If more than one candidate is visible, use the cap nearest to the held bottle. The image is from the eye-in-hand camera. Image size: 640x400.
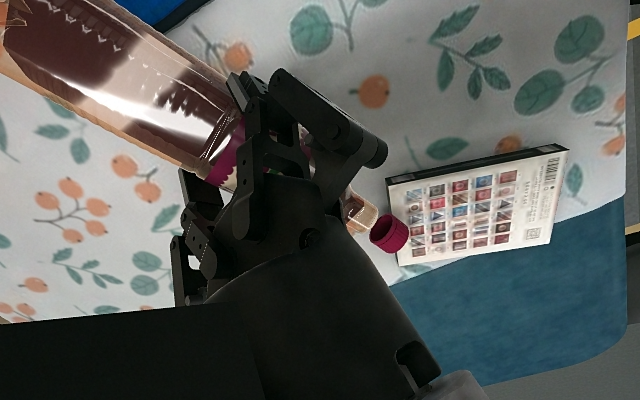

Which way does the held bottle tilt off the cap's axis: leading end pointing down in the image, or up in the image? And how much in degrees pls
4° up

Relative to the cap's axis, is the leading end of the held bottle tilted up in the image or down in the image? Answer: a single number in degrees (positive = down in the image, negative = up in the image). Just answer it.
-4

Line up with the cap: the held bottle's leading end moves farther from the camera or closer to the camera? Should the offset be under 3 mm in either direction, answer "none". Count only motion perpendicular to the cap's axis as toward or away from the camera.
Farther

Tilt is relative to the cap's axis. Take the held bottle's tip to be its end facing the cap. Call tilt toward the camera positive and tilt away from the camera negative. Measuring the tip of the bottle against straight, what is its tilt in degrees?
-8°
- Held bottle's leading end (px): (367, 219)
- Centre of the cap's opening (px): (381, 228)
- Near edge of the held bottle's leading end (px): (374, 224)
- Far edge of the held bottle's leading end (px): (360, 214)
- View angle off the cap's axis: 61°
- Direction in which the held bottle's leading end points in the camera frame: [0.79, 0.45, 0.41]
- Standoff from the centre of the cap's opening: 20.4 mm
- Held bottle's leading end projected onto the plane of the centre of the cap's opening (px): (385, 231)
